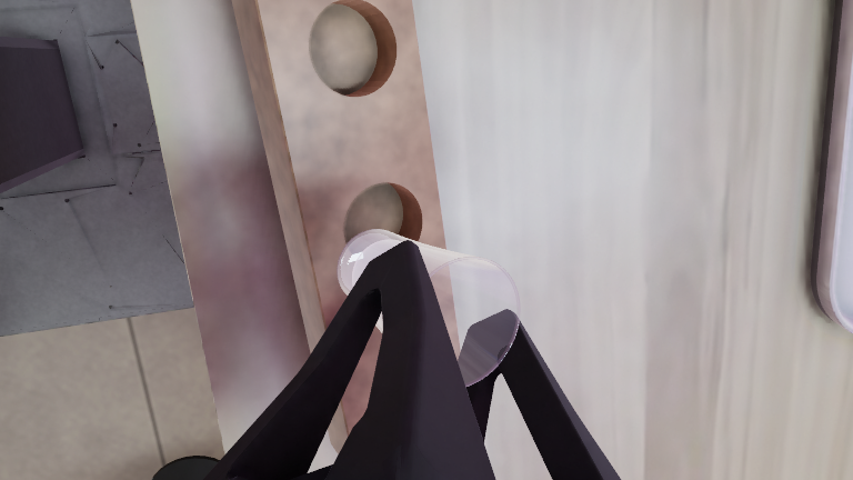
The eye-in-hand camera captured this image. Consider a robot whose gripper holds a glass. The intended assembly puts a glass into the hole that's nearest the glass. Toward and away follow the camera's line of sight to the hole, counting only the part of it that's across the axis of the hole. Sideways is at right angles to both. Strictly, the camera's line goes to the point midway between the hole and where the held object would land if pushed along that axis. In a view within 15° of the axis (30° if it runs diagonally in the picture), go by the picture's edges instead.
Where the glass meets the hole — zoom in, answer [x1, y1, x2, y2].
[250, 180, 500, 430]
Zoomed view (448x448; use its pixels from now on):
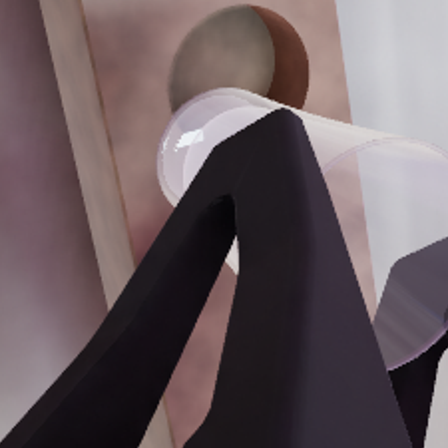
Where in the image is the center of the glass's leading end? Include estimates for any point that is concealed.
(218, 153)
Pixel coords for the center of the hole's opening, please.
(241, 81)
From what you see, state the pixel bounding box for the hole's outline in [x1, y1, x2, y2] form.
[168, 4, 309, 156]
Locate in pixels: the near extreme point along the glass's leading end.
(162, 124)
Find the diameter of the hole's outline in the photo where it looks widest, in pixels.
155 px
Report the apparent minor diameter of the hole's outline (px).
137 px
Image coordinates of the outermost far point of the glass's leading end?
(270, 180)
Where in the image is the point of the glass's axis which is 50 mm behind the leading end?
(366, 250)
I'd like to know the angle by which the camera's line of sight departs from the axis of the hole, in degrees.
27°
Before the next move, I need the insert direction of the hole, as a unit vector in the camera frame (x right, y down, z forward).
[-0.47, -0.22, 0.85]
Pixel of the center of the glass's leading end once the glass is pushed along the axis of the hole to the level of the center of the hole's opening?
(194, 138)
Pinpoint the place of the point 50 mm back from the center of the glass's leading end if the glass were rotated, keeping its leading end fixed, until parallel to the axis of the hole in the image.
(365, 245)
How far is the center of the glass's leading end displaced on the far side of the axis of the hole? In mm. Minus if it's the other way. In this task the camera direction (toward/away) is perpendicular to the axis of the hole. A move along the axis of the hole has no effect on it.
-2.8
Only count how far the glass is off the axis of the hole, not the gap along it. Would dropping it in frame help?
No
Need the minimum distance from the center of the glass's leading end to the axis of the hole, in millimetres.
13.4 mm
